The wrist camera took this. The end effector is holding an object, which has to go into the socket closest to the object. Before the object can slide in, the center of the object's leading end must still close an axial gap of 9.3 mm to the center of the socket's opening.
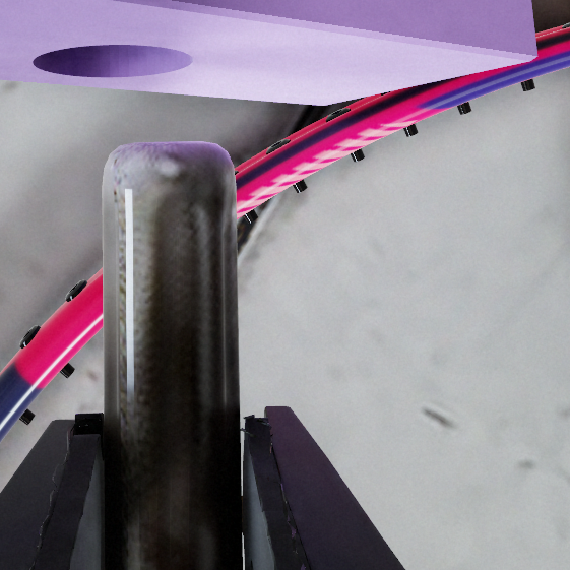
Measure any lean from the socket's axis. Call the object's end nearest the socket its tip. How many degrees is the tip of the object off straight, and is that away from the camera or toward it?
7°, toward the camera
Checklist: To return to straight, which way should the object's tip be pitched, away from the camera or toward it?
The tip should be pitched 7° away from the camera.
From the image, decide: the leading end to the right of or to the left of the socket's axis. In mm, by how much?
5.5 mm right
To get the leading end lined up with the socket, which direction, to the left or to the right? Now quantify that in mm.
5.5 mm left
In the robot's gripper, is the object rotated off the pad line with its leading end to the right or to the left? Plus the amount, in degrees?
0°
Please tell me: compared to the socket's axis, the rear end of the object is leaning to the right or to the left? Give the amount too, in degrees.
1° left
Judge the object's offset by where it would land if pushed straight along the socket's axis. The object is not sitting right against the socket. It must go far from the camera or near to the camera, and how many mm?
Far from the camera, by 4.7 mm.
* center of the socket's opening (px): (113, 62)
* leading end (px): (168, 142)
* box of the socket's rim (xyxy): [32, 44, 192, 77]
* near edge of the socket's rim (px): (110, 44)
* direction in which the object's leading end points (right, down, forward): [-0.02, -1.00, 0.07]
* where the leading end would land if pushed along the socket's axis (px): (166, 52)
